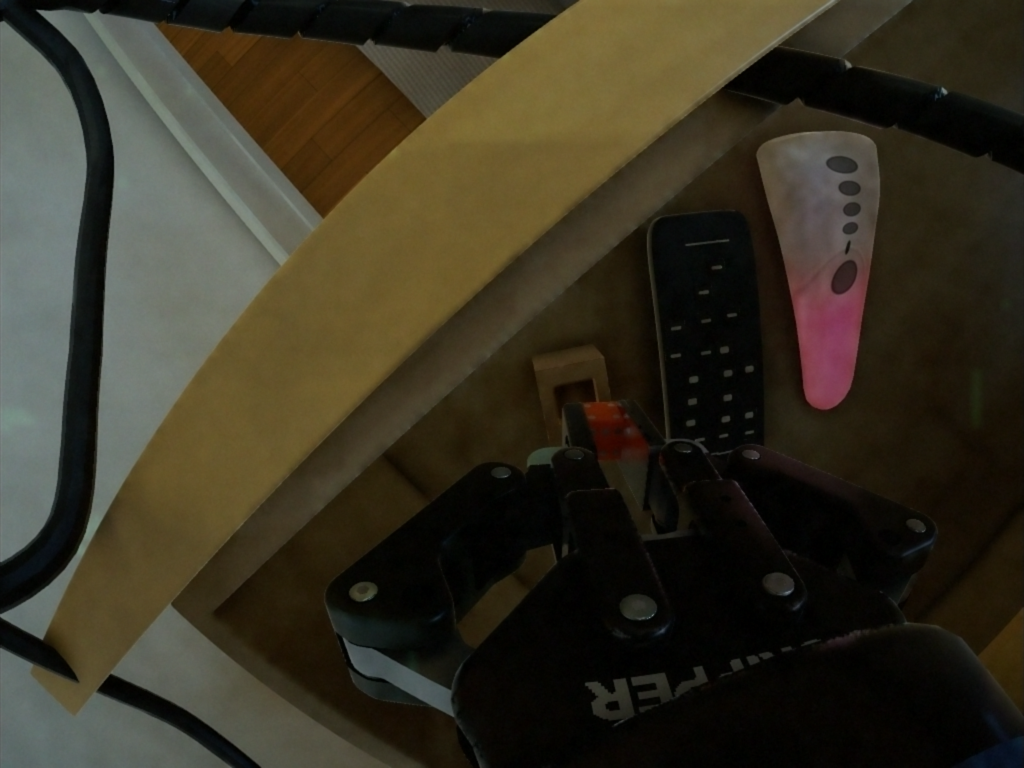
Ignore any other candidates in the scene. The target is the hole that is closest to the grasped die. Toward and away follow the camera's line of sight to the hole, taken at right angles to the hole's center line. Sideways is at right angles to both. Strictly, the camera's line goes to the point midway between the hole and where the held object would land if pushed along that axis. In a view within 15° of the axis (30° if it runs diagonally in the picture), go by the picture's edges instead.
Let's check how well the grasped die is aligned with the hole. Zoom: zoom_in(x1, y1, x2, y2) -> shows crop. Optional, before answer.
zoom_in(520, 340, 640, 460)
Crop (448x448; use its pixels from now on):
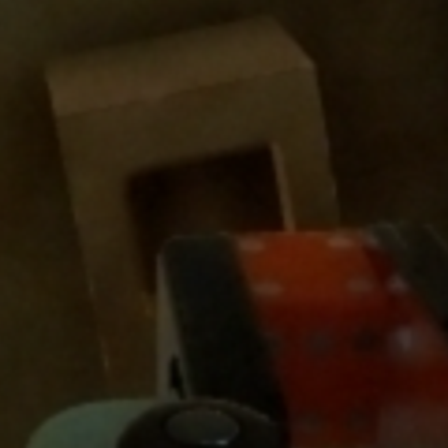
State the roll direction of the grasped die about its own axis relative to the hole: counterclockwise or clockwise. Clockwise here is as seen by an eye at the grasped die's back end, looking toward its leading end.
clockwise
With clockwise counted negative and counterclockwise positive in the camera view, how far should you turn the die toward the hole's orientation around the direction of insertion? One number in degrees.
+11°
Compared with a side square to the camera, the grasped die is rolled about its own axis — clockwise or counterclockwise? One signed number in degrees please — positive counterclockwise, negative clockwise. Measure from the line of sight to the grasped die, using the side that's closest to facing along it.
-22
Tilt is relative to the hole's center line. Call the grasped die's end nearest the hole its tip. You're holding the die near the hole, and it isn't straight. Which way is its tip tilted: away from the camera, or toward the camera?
toward
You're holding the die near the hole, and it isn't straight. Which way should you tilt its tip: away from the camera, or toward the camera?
away
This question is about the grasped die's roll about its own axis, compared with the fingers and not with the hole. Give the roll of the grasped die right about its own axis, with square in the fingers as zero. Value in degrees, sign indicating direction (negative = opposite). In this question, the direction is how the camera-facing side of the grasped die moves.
1
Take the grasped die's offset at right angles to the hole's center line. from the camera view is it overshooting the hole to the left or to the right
to the right
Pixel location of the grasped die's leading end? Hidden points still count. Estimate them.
[283, 299]
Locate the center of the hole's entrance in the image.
[213, 232]
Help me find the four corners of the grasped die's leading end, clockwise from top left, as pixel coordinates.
[207, 229], [368, 224], [354, 365], [200, 372]
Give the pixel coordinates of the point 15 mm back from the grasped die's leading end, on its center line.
[315, 381]
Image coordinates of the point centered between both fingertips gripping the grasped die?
[290, 325]
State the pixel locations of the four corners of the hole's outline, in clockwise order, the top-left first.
[118, 171], [279, 138], [305, 291], [147, 324]
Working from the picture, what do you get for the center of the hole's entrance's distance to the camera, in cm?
20.4 cm
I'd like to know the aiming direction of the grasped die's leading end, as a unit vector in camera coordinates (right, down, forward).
[-0.04, -0.41, 0.91]
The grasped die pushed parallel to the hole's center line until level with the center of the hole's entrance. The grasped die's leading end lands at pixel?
[242, 218]
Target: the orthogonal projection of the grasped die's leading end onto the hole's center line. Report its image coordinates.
[249, 314]
